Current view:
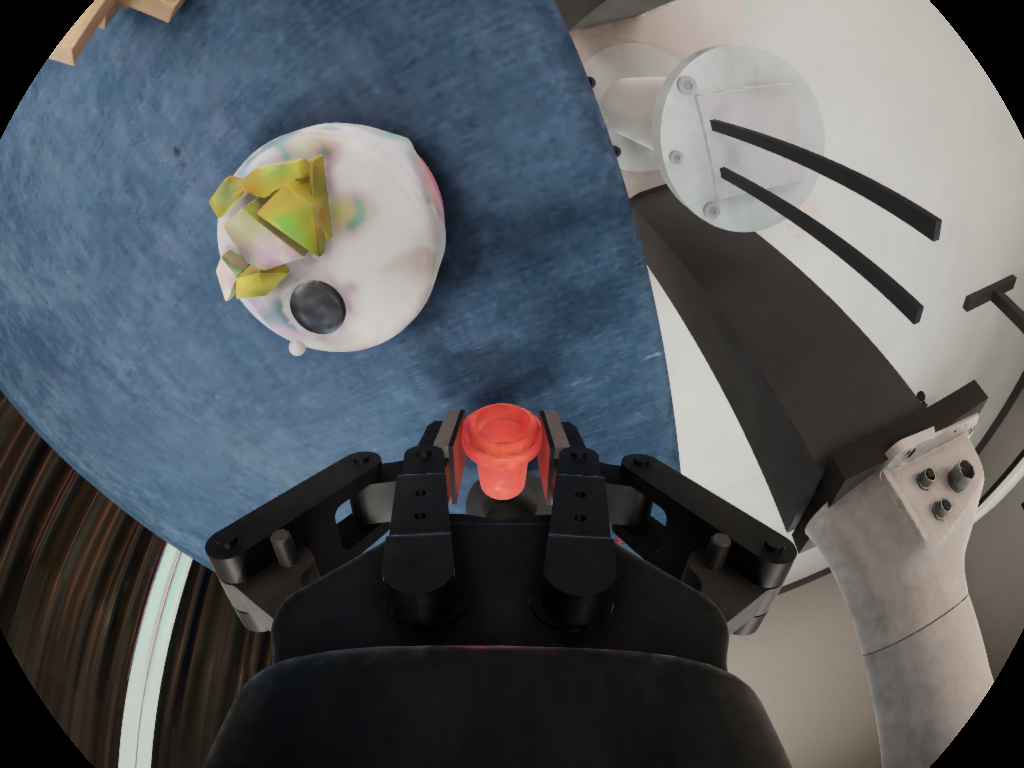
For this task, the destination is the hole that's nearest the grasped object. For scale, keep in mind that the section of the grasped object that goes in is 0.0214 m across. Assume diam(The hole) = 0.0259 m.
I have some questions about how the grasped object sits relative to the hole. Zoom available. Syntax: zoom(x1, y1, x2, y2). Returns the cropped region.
zoom(420, 350, 590, 520)
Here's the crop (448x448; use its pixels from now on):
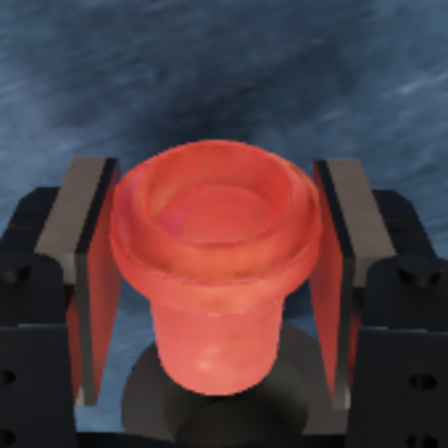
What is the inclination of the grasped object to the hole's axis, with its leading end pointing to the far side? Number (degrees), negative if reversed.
-9
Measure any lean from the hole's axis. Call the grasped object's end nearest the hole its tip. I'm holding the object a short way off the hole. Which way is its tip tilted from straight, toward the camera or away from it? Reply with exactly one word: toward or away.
toward
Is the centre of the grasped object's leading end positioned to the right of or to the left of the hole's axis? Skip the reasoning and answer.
Left
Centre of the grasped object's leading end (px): (217, 355)
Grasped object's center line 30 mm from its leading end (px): (215, 219)
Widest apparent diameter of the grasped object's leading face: 115 px
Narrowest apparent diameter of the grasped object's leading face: 86 px
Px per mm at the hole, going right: 5.7
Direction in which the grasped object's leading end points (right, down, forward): [-0.01, 0.83, 0.56]
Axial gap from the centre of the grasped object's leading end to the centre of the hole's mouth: 16.6 mm
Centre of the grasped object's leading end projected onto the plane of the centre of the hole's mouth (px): (218, 405)
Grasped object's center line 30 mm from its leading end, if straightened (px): (215, 242)
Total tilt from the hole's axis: 9°
